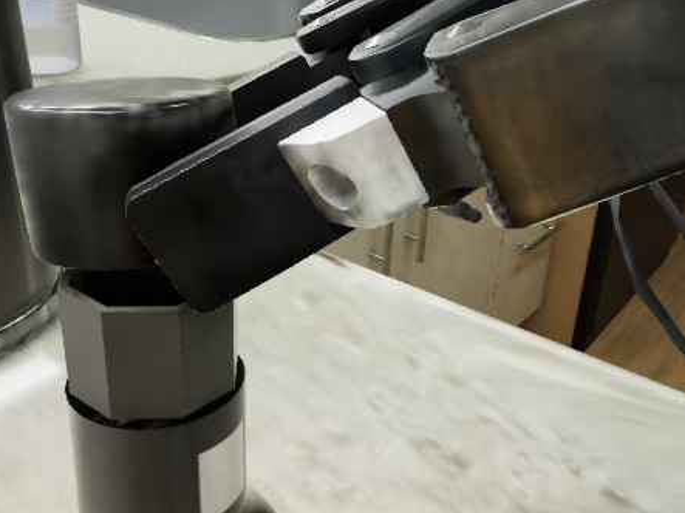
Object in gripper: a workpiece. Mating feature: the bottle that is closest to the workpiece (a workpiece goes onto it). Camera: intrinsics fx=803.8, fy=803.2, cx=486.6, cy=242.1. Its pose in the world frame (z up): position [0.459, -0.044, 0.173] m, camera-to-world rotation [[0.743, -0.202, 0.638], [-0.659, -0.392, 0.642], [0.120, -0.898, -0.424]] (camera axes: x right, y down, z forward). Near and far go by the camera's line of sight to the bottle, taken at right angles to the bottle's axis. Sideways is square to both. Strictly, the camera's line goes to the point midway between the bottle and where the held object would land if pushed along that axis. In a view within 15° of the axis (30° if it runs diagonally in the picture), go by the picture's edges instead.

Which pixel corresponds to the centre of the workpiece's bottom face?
(146, 235)
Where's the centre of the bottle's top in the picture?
(152, 270)
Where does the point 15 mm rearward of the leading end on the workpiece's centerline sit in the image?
(132, 148)
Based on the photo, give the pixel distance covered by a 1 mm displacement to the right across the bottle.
6.5
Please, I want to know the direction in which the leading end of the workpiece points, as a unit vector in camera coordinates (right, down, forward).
[0.00, 0.94, 0.34]
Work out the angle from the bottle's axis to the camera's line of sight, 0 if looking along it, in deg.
62
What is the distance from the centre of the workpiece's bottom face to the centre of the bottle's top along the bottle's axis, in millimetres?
5
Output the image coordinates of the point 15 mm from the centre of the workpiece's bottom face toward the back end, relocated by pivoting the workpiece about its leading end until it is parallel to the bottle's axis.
(140, 151)
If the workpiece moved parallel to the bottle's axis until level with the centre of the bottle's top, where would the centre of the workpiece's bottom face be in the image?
(147, 260)
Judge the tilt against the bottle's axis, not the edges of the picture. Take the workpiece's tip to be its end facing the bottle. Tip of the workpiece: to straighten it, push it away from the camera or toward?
Away
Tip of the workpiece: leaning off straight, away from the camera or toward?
Toward
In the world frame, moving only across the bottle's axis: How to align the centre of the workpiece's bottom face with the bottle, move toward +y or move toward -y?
-y
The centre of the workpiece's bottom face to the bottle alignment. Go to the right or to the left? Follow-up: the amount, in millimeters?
1 mm right
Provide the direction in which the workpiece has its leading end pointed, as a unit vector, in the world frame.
[0.03, -0.15, -0.99]
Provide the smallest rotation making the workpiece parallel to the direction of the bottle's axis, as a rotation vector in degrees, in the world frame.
[8, 2, 0]
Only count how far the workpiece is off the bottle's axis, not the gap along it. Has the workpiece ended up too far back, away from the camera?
Yes
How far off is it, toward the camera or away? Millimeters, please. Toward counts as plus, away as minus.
-4 mm
